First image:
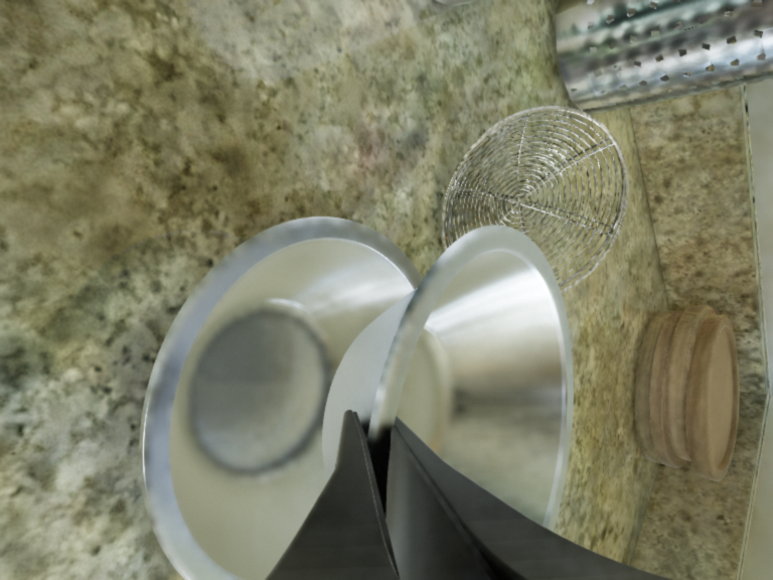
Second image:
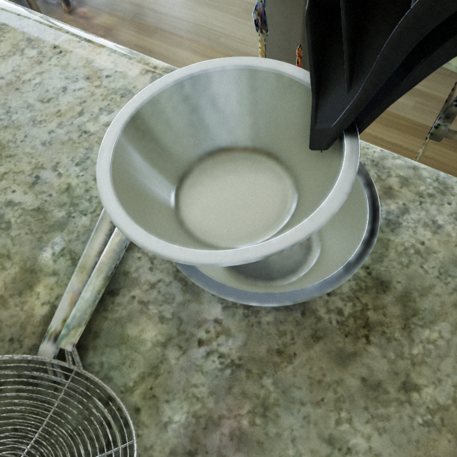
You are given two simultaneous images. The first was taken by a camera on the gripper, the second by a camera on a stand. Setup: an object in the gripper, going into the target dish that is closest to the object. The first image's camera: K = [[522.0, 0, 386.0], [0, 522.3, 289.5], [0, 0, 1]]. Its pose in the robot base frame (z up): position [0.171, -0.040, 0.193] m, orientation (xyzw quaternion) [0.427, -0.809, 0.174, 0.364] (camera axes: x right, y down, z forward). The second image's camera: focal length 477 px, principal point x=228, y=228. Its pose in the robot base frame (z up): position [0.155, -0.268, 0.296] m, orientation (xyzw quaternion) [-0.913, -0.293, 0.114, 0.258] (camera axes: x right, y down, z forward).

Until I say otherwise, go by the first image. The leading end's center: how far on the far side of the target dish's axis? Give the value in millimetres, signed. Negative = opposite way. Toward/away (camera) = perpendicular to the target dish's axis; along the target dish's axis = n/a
+20
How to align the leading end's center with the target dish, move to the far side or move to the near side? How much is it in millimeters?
Near side, 20 mm
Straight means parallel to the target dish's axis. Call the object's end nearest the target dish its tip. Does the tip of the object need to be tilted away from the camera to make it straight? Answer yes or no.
yes
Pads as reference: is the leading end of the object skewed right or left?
Left
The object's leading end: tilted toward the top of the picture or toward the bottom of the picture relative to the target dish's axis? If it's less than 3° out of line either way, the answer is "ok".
ok
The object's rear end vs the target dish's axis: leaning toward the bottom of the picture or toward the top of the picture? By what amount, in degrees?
Up, 1.5°
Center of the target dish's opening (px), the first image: x=336, y=407
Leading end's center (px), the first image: x=388, y=413
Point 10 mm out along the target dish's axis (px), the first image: x=354, y=412
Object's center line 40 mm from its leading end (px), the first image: x=481, y=434
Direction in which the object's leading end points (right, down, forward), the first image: [-0.79, -0.03, 0.61]
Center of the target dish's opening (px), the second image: x=266, y=201
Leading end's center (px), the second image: x=235, y=197
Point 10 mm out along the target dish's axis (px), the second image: x=266, y=192
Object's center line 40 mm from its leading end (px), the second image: x=226, y=156
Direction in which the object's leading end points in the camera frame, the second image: [0.13, 0.51, 0.85]
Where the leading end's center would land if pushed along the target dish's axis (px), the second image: x=235, y=205
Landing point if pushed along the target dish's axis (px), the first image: x=372, y=409
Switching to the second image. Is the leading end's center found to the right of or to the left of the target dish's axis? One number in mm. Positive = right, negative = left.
-20
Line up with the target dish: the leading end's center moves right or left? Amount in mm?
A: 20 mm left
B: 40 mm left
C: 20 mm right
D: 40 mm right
C
